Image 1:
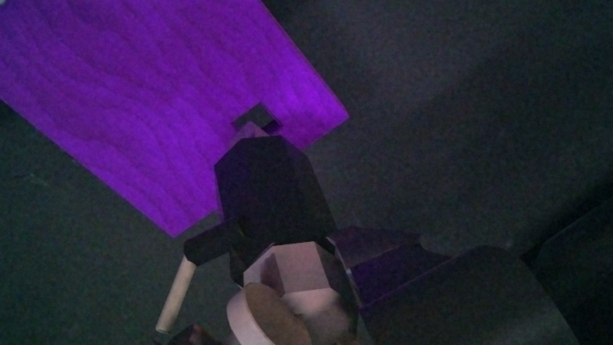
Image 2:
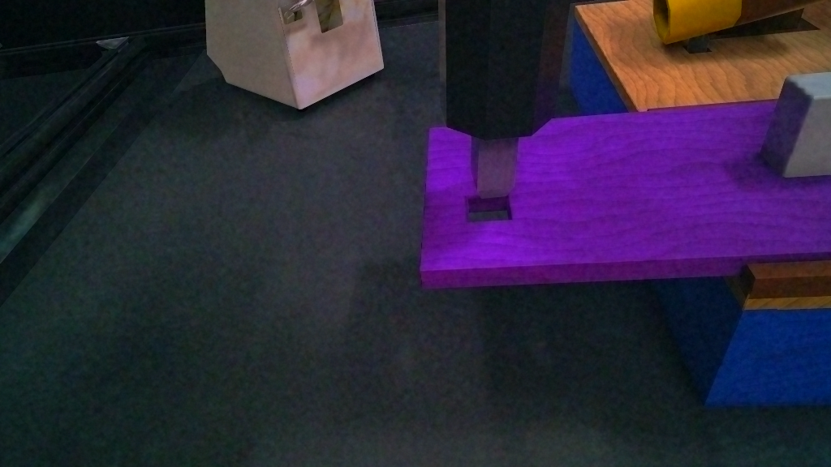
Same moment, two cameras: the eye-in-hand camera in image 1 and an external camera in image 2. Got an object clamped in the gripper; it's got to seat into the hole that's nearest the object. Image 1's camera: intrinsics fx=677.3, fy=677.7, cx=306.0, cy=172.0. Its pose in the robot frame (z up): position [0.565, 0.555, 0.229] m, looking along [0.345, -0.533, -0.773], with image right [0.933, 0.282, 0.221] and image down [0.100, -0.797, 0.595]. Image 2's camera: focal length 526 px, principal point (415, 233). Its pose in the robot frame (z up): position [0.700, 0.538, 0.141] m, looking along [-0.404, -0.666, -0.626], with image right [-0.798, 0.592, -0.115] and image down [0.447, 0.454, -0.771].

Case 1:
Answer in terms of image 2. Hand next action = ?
Tilt the object's rear end 3.9 degrees left, pivoting on its leading end. Roll it 9.2 degrees clockwise, as seen from its rear end. Shift the object 0.9 mm left and 2.8 mm toward the camera. Then push it straight in.
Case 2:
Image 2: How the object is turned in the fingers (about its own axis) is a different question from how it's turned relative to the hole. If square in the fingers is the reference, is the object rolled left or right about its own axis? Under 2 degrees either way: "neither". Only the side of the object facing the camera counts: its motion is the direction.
right
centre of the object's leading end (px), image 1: (249, 134)
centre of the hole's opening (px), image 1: (256, 125)
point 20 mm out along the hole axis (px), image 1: (267, 162)
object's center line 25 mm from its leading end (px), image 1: (262, 178)
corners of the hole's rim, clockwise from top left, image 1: (230, 124), (260, 102), (281, 126), (252, 147)
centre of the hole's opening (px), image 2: (488, 206)
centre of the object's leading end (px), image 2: (491, 190)
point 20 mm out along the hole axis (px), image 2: (486, 143)
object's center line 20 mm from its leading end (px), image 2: (494, 126)
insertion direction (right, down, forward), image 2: [0.11, 0.77, 0.63]
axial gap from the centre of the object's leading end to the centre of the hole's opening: 3.5 mm
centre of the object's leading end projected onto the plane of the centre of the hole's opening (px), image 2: (491, 200)
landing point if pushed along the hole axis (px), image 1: (247, 128)
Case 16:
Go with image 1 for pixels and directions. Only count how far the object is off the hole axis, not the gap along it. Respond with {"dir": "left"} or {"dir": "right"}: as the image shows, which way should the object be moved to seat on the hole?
{"dir": "right"}
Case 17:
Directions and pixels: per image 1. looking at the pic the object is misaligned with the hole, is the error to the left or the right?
to the left
